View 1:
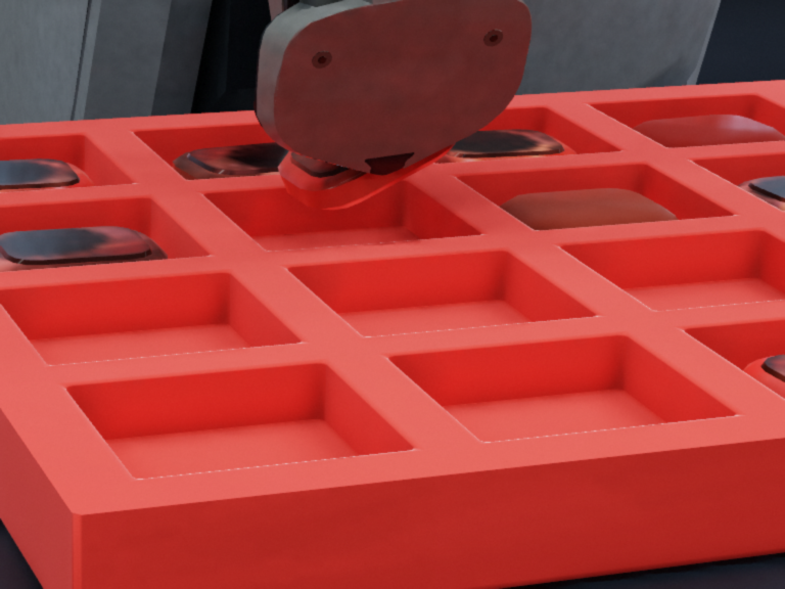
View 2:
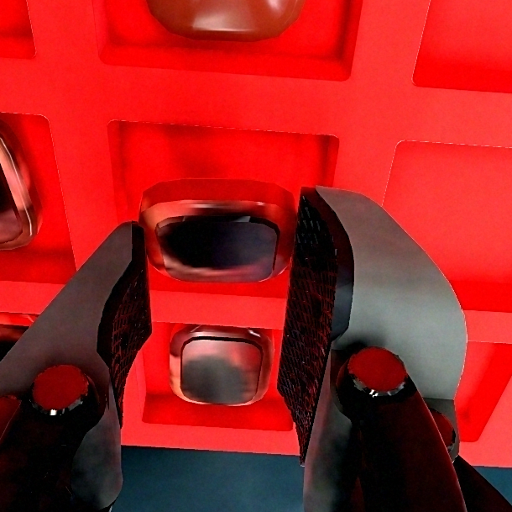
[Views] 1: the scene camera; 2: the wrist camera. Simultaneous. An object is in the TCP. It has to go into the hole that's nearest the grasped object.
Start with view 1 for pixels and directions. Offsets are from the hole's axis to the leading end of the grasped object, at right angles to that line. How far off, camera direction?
3.6 mm too far from the camera.
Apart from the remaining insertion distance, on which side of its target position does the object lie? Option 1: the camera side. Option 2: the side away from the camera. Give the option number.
2
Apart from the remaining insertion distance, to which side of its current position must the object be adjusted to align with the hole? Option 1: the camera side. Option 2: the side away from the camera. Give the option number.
1
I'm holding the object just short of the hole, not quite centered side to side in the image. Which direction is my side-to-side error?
Rightward.
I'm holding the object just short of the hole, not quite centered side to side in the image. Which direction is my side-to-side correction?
Leftward.
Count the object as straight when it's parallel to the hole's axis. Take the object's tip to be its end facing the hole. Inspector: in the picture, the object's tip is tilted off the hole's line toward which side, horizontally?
Right
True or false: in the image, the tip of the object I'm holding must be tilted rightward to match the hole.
False
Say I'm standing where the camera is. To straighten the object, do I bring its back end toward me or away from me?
Away
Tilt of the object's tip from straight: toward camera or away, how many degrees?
Away, 11°
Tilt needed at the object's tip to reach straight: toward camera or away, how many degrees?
Toward, 11°
